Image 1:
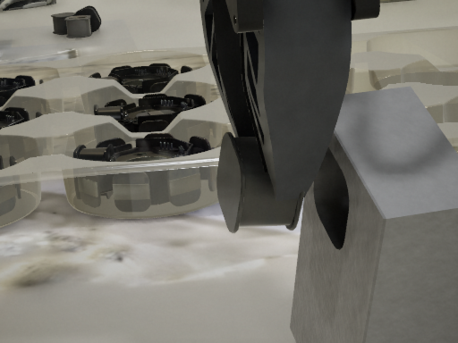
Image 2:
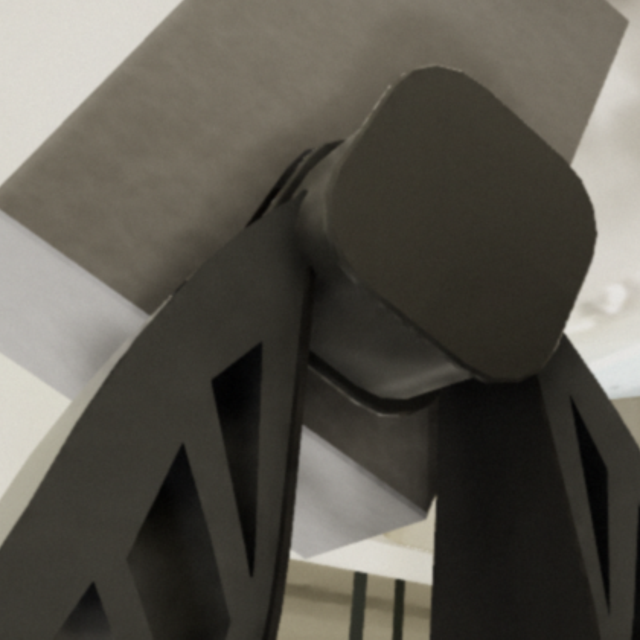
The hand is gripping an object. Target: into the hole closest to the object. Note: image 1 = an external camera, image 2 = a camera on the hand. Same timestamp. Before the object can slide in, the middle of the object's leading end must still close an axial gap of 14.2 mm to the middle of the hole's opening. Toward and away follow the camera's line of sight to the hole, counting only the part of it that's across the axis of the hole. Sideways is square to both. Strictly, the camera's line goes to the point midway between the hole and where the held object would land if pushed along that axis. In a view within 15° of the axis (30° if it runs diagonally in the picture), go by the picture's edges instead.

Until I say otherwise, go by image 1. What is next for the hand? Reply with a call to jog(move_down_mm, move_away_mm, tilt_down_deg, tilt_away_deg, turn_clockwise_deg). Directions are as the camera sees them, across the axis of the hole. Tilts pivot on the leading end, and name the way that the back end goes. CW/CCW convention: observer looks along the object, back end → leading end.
jog(6.7, 8.8, 6, 1, 0)
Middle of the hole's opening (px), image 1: [330, 195]
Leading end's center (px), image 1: [293, 180]
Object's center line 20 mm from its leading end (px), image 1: [231, 182]
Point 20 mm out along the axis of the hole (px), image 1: [271, 204]
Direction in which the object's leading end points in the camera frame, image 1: [0.97, -0.04, 0.25]
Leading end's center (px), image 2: [366, 276]
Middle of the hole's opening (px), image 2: [360, 266]
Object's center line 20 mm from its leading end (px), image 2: [469, 218]
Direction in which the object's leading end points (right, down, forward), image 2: [-0.53, 0.33, 0.78]
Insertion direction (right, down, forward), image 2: [-0.52, 0.42, 0.74]
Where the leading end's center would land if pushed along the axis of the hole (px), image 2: [310, 318]
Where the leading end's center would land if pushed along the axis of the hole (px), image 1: [336, 173]
